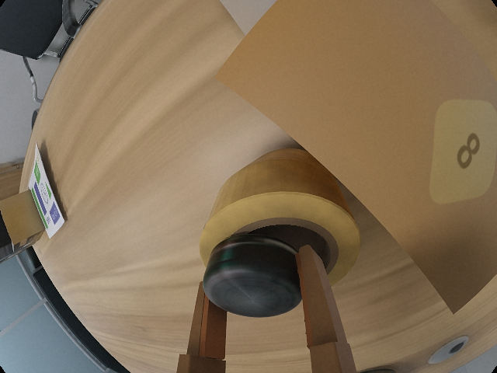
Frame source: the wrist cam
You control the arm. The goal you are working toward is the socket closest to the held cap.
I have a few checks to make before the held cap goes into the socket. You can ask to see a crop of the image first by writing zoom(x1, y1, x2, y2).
zoom(160, 113, 420, 373)
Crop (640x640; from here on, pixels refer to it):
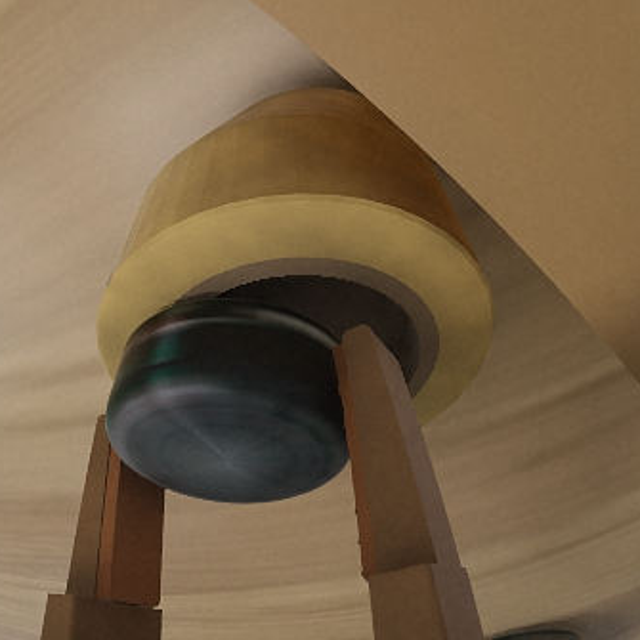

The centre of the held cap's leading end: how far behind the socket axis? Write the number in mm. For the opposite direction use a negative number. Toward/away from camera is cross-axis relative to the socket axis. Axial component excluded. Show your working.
Leading end at (237, 380), socket at (296, 368)
Gap along the axis ≈ 1.7 mm
Pushed straight in, it lands at (237, 372)
Its miss has a component of 5.8 px away from the viewer
Scale that way ≈ 3.45 px/mm
Offset = 5.8 / 3.45 = 1.7 mm
Answer: 1.7

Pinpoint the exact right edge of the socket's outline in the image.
(417, 365)

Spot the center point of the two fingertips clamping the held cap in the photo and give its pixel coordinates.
(235, 400)

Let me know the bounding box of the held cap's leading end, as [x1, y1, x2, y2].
[122, 296, 354, 439]

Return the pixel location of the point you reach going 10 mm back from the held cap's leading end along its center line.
(232, 426)

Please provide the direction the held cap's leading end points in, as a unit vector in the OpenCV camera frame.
[0.11, -0.50, 0.86]

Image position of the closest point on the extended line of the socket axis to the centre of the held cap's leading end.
(296, 375)
